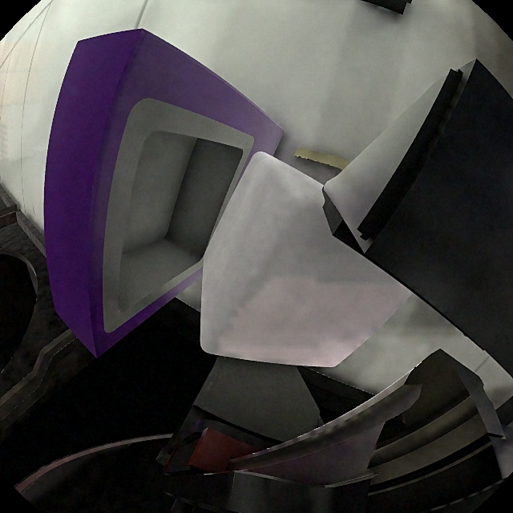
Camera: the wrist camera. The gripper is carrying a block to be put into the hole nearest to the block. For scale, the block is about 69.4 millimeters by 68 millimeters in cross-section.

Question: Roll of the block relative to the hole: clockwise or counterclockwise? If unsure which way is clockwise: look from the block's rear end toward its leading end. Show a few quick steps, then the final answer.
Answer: Across its leading end, its midline runs from (200, 293) to (267, 162)
Matched to the hole, that would run from (200, 294) to (267, 162)
So it's rolled about 2° counterclockwise
Answer: counterclockwise
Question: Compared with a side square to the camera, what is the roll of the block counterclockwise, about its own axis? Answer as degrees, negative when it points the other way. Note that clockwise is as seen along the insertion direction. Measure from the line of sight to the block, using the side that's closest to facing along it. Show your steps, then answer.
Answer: Across its leading end, its midline runs from (200, 293) to (267, 162)
Square to the camera, that would run from (201, 311) to (256, 162)
So it's rolled about 27° counterclockwise
Answer: 27
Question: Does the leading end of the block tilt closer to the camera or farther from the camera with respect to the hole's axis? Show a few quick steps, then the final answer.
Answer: If it were straight, the block would be seen about 74° from end-on
It's seen about 104° from end-on
Its rear end leans 104 - 74 = 30° farther from the camera, so its leading end points closer to the camera
Answer: closer
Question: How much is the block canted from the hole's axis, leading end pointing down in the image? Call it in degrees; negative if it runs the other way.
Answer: 10
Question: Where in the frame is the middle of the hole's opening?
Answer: (184, 220)
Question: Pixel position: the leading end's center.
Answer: (227, 236)
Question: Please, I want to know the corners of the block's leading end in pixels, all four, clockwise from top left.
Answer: (254, 149), (294, 191), (198, 351), (202, 255)
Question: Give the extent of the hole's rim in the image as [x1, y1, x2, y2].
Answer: [117, 128, 245, 315]
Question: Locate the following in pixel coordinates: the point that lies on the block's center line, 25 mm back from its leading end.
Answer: (279, 256)
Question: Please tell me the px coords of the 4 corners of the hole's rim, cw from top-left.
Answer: (147, 128), (245, 149), (202, 259), (117, 315)
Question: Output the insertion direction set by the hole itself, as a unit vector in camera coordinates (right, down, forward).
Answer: [-0.86, -0.49, 0.13]
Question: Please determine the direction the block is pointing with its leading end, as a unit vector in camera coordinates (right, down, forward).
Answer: [-0.87, -0.31, -0.37]
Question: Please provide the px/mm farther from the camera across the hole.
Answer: 1.1
